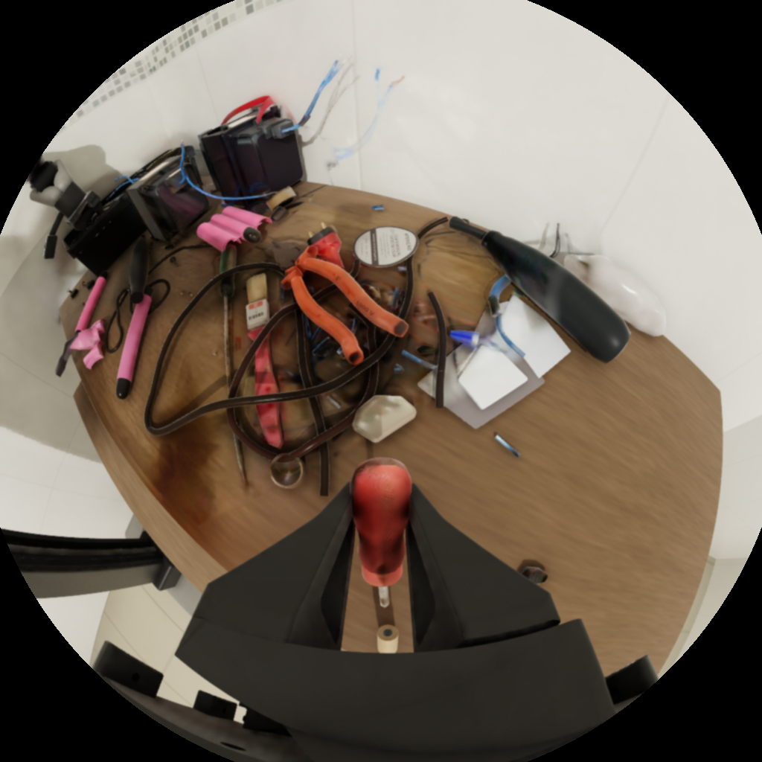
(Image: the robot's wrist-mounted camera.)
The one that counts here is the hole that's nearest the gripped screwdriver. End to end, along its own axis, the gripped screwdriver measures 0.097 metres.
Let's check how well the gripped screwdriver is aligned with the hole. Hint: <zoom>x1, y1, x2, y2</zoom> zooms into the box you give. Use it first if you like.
<zoom>350, 570, 450, 670</zoom>
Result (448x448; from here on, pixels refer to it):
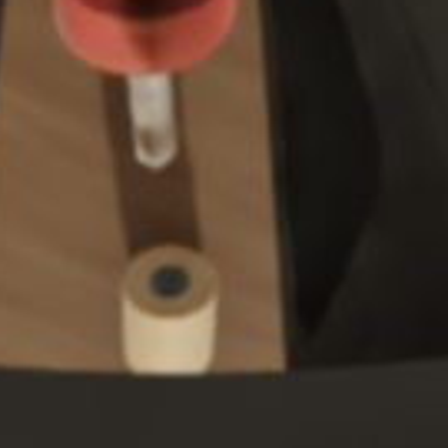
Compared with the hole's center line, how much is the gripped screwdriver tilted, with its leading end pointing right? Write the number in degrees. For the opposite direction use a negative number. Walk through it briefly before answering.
Leading end at [157, 162]
30 mm back along its center line: [153, 34]
If it were straight, that would be at [156, 20]
The difference has a component of 2.9 px left
At about 9.4 px/mm, that's 2.9 / 9.4 = 0.3 mm
Its tail end leans asin(0.3 / 30) = 1° that way, so its leading end points right
Final answer: 1
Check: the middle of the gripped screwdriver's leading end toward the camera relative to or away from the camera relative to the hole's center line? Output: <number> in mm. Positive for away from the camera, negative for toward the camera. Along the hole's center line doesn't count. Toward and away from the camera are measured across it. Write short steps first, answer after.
Leading end at [157, 162], hole at [169, 281]
Gap along the axis ≈ 23.9 mm
Pushed straight in, it lands at [157, 249]
Its miss has a component of 31.8 px away from the camera
Scale that way ≈ 5.89 px/mm
Offset = 31.8 / 5.89 = 5.4 mm
Final answer: 5.4
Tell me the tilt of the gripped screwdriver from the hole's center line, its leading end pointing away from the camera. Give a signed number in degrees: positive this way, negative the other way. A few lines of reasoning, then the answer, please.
Leading end at [157, 162]
30 mm back along its center line: [153, 34]
If it were straight, that would be at [156, 20]
The difference has a component of 14.1 px toward the camera
At about 6.76 px/mm, that's 14.1 / 6.76 = 2.1 mm
Its tail end leans asin(2.1 / 30) = 4° that way, so its leading end points away from the camera
Final answer: 4
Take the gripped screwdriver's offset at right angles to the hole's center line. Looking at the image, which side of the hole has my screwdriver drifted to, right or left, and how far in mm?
Left, 1.7 mm
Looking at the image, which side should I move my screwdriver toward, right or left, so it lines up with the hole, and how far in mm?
Right, 1.7 mm
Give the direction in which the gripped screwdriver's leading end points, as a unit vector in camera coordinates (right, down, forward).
[0.02, 0.97, 0.26]
